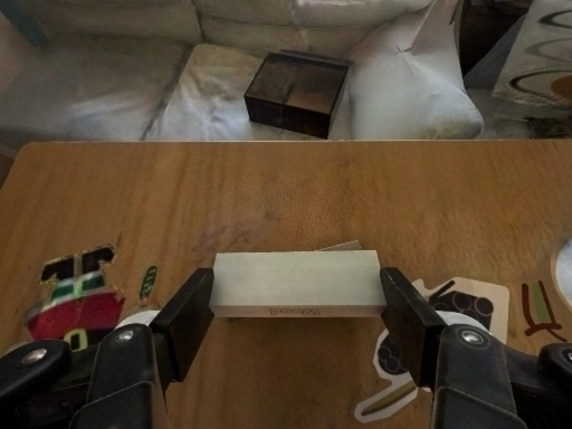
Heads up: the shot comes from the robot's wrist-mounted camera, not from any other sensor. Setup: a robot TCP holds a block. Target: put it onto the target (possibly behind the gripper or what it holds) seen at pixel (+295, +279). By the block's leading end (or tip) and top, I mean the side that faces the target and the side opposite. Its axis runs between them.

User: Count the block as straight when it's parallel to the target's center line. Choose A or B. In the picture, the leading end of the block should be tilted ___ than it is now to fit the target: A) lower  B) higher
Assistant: B
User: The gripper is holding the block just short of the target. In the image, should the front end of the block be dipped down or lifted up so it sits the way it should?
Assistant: up
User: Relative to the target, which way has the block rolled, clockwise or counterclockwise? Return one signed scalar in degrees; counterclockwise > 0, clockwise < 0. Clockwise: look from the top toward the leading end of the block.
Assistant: -13
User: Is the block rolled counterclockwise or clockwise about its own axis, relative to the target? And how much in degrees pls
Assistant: 13 degrees clockwise
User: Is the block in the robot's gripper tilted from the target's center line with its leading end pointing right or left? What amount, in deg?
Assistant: 1 degree right
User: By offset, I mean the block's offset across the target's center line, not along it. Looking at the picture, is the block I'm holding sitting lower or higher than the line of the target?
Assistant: lower
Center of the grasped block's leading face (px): (295, 290)
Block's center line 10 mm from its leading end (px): (295, 281)
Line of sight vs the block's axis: 23 degrees
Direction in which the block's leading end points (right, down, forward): [0.06, 0.64, 0.77]
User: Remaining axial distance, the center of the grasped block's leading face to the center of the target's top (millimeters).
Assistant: Unclear from nearly end-on: about 0 to 10 mm. A side view would help.
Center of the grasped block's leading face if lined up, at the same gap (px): (295, 278)
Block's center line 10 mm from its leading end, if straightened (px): (295, 288)
